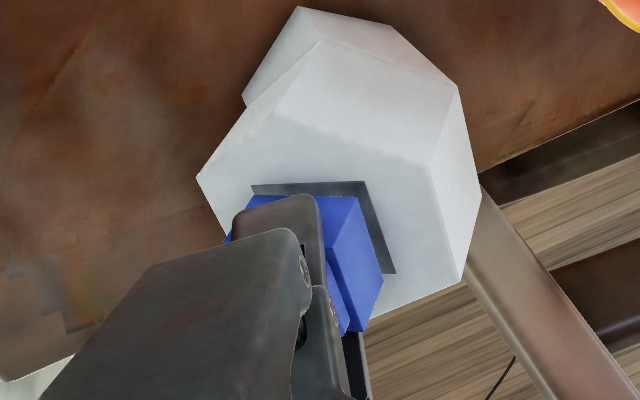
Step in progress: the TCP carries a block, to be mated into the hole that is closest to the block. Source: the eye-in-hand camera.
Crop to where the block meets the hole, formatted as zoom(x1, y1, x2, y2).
zoom(200, 80, 500, 380)
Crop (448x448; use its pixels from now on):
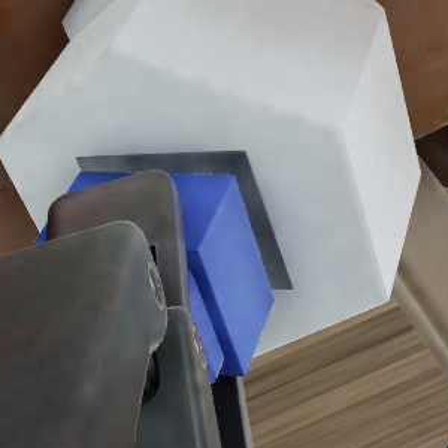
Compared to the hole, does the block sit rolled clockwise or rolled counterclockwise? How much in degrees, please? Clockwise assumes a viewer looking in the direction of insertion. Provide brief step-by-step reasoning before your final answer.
Across its leading end, its midline runs from x=106, y=231 to x=256, y=240
Matched to the hole, that would run from x=107, y=233 to x=255, y=237
So it's rolled about 2° clockwise
So: 2° clockwise
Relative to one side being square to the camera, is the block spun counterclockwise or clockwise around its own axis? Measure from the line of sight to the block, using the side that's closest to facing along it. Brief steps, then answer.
Across its leading end, its midline runs from x=106, y=231 to x=256, y=240
Square to the camera, that would run from x=104, y=197 to x=253, y=274
So it's rolled about 36° counterclockwise
So: counterclockwise
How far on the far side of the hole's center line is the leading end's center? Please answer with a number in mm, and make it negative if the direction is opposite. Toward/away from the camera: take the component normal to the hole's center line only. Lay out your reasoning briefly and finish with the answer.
Leading end at x=178, y=235, hole at x=185, y=224
Gap along the axis ≈ 1.9 mm
Pushed straight in, it lands at x=182, y=228
Its miss has a component of 5.8 px farther from the camera
Scale that way ≈ 3.45 px/mm
Offset = 5.8 / 3.45 = 1.7 mm
So: 1.7
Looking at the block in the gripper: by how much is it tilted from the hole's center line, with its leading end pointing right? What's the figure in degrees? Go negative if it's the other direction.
1
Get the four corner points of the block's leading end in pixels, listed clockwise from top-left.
x=79, y=170, x=235, y=173, x=275, y=299, x=131, y=287
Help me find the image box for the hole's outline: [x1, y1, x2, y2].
[74, 150, 294, 289]
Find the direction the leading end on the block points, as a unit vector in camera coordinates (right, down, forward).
[0.36, -0.65, 0.67]
